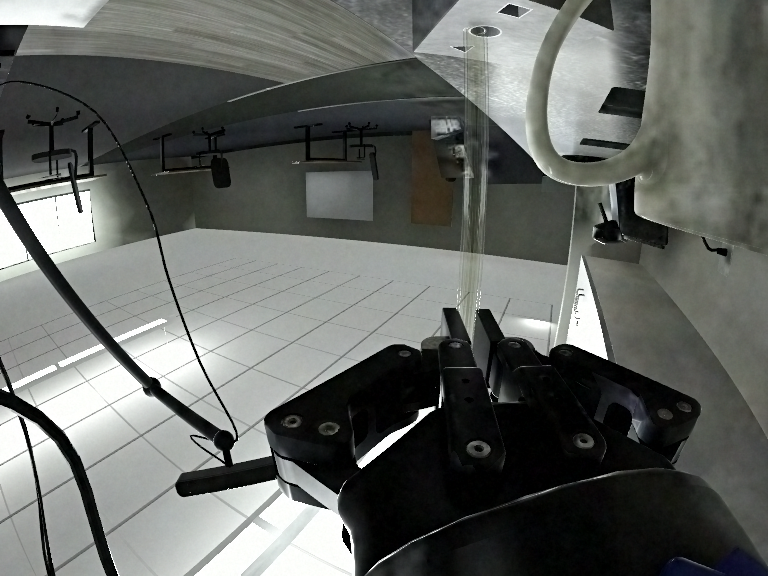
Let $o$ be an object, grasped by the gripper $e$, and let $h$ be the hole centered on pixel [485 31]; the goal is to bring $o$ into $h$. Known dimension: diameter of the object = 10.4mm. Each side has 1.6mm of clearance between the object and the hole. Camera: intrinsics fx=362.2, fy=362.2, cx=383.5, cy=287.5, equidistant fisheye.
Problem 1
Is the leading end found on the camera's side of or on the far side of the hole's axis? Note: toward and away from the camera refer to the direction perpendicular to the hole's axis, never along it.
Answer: camera's side
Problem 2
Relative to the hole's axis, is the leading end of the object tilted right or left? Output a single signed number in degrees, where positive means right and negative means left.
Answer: 0
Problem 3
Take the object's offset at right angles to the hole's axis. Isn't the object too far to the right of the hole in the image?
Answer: No
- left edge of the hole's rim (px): (470, 31)
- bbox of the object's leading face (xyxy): [463, 25, 486, 34]
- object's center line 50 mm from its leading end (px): (476, 137)
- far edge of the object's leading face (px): (475, 34)
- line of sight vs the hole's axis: 67°
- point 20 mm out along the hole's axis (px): (486, 70)
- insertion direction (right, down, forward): [0.00, -0.95, -0.31]
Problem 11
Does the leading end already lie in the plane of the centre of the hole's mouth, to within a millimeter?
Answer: no
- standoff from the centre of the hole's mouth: 3.0 mm
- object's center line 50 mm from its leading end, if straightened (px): (476, 137)
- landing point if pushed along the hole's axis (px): (474, 24)
